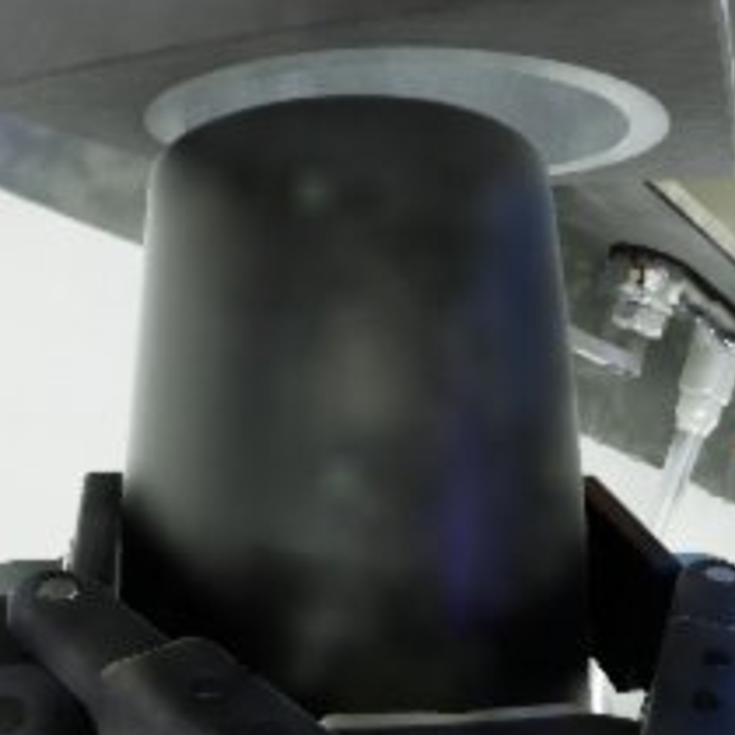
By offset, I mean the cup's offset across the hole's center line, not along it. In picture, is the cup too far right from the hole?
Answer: No
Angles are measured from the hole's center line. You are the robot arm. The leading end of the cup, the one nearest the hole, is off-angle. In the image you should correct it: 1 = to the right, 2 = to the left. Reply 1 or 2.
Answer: 1
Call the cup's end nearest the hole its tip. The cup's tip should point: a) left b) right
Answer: b
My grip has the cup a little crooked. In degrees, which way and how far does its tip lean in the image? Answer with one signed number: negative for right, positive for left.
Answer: 2°
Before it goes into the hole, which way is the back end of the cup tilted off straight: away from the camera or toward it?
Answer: The back end is tilted 9° toward the camera.
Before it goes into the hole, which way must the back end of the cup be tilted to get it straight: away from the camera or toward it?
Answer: The back end must be tilted 9° away from the camera.
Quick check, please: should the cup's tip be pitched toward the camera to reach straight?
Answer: Yes
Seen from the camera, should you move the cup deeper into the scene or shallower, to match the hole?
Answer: Shallower
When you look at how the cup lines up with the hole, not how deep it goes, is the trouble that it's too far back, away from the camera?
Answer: Yes
